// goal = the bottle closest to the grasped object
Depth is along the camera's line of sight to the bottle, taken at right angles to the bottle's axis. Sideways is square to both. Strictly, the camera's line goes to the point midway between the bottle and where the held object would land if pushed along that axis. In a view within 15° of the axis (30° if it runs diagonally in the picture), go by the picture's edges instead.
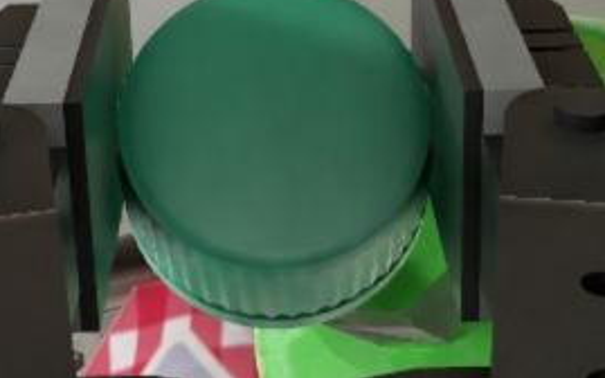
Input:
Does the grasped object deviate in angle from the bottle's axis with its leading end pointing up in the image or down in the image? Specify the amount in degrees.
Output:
18.9° down
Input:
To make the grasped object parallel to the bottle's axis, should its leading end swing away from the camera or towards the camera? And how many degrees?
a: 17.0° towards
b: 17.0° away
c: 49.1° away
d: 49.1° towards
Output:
a
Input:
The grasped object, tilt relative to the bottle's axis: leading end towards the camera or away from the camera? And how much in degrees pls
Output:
17.0° away
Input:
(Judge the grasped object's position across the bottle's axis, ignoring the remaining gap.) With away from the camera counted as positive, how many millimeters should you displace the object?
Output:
-5.5 mm
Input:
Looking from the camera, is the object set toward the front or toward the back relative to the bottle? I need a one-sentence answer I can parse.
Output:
It is set toward the back.
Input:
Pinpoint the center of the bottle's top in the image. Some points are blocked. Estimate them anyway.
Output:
(370, 210)
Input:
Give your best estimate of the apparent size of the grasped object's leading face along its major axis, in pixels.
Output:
302
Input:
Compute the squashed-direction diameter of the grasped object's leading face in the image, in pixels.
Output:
284
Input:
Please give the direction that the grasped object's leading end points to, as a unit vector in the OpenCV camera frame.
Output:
[0.03, 0.53, 0.85]
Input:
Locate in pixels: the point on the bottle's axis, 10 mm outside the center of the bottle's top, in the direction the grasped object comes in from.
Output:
(334, 190)
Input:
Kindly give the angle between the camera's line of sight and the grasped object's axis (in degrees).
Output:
21.7
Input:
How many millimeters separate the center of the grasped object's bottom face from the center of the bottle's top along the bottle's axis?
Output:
12.2 mm
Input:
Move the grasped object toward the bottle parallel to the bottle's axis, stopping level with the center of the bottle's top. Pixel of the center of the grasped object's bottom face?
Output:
(321, 204)
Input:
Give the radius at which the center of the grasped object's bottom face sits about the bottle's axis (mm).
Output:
5.9
